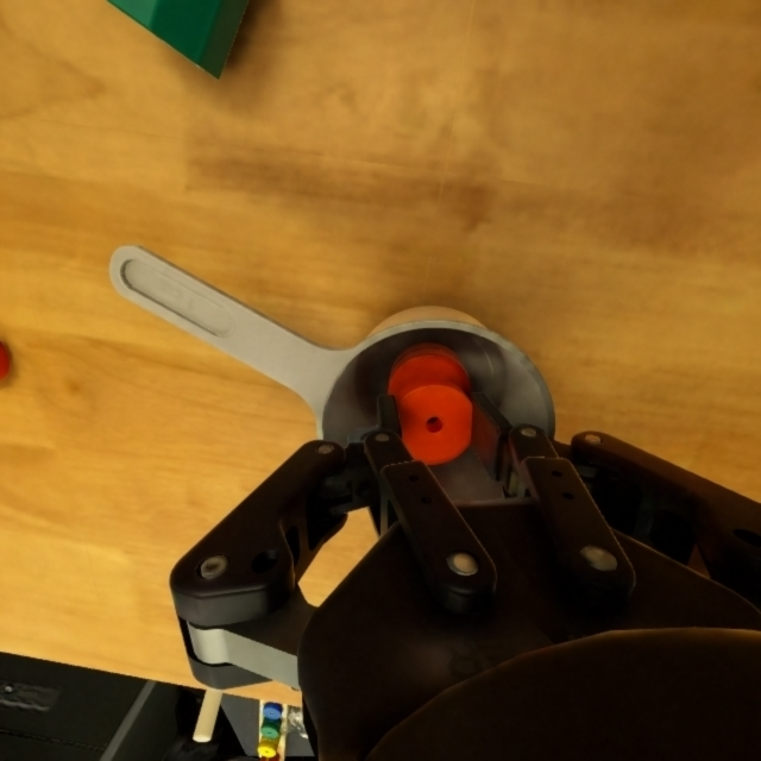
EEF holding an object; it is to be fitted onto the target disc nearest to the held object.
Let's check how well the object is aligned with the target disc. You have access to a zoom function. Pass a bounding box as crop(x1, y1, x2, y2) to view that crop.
crop(310, 320, 480, 490)
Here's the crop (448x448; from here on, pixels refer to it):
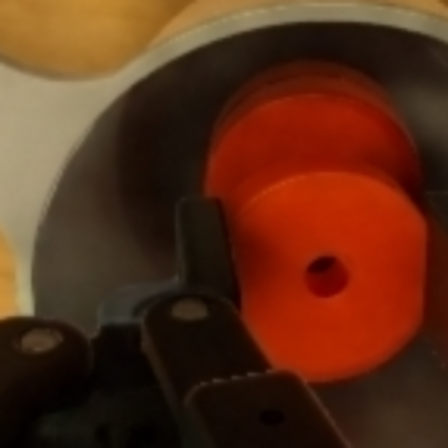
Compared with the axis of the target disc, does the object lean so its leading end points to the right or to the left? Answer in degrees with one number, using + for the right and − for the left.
-9
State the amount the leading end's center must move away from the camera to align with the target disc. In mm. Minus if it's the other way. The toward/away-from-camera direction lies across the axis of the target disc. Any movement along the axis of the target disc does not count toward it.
-9.2
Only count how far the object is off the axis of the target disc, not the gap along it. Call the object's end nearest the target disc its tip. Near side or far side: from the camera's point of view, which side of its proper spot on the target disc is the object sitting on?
Far side
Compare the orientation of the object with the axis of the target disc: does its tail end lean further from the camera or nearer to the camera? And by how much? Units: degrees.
4° nearer
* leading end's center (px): (314,256)
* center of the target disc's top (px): (312,196)
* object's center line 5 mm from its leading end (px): (319,267)
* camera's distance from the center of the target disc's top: 17.4 cm
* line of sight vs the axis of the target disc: 24°
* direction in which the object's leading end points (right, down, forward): [-0.05, -0.30, 0.95]
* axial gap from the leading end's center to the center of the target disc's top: 4.5 mm
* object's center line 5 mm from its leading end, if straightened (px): (314,270)
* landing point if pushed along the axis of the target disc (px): (313,244)
